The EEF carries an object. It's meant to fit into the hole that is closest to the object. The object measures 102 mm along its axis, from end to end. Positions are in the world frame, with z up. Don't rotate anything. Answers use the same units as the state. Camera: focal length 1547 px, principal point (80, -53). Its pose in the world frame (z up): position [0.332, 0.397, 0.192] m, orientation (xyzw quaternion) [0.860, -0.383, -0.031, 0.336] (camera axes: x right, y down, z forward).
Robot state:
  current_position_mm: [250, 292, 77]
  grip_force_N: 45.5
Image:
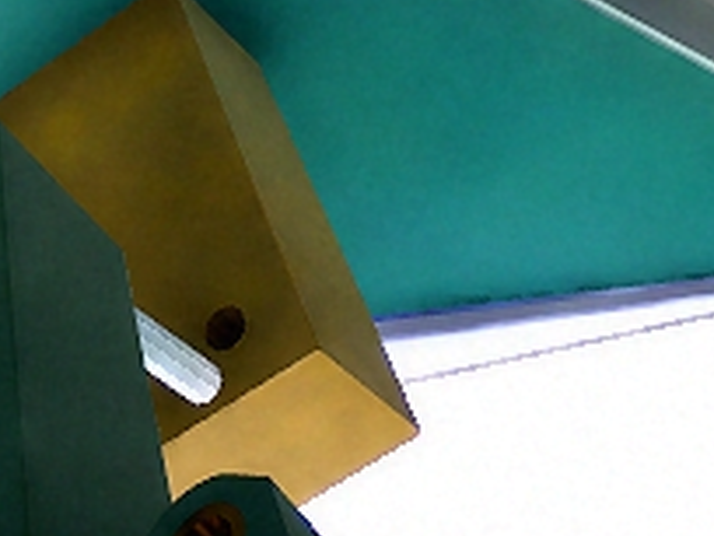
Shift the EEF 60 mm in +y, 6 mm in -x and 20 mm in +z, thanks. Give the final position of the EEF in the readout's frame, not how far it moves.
[244, 352, 97]
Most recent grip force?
45.5 N
